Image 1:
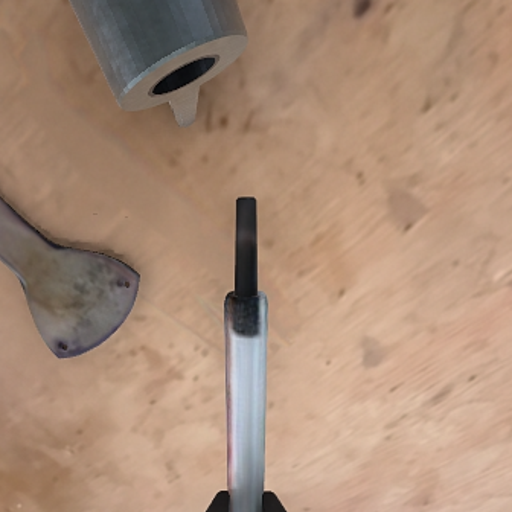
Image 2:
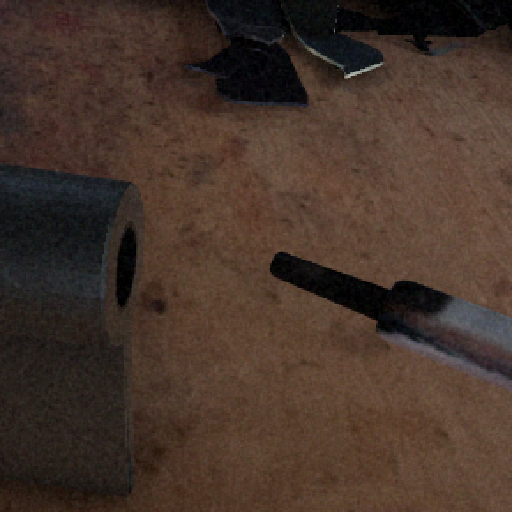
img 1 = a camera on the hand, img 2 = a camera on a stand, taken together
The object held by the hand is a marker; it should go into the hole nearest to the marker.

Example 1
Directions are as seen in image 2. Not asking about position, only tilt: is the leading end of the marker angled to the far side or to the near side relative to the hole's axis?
far side
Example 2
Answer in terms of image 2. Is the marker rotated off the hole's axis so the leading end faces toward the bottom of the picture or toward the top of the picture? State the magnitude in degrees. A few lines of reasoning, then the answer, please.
Leading end at [274, 262]
30 mm back along its center line: [464, 336]
If it were straight, that would be at [470, 291]
The difference has a component of 45.0 px toward the bottom of the picture
At about 6.99 px/mm, that's 45.0 / 6.99 = 6.4 mm
Its tail end leans asin(6.4 / 30) = 12° that way, so its leading end points toward the top of the picture
Final answer: up, 12°
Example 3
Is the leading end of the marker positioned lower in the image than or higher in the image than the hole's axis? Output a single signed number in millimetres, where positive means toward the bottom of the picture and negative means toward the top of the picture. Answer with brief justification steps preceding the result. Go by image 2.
Leading end at [274, 262], hole at [126, 267]
Gap along the axis ≈ 22.3 mm
Pushed straight in, it lands at [129, 241]
Its miss has a component of 25.6 px toward the top of the picture
Scale that way ≈ 6.64 px/mm
Offset = 25.6 / 6.64 = 3.9 mm
Final answer: -3.9
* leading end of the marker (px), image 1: [246, 196]
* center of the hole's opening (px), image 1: [183, 76]
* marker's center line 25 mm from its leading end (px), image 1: [246, 323]
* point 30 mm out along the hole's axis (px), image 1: [249, 238]
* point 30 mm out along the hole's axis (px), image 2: [320, 295]
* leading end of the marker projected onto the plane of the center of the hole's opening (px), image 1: [195, 65]
